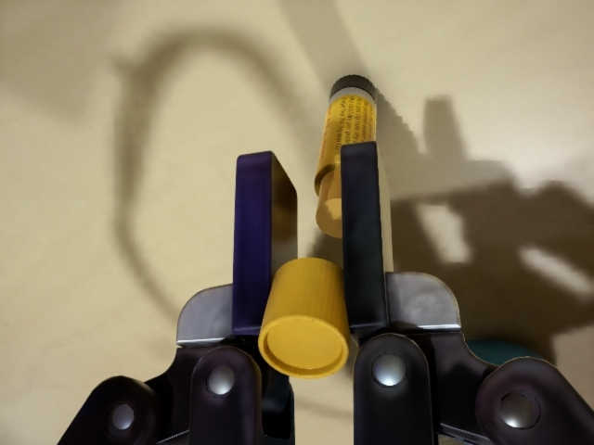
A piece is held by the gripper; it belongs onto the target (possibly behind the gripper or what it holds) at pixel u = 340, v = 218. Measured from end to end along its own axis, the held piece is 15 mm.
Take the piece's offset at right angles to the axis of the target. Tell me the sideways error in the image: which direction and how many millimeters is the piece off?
Left, 3.8 mm

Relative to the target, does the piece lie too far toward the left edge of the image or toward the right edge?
It lies too far toward the left edge.

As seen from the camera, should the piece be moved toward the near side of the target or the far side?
far

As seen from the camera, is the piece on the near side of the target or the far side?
near

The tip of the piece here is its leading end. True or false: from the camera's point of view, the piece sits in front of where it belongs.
True
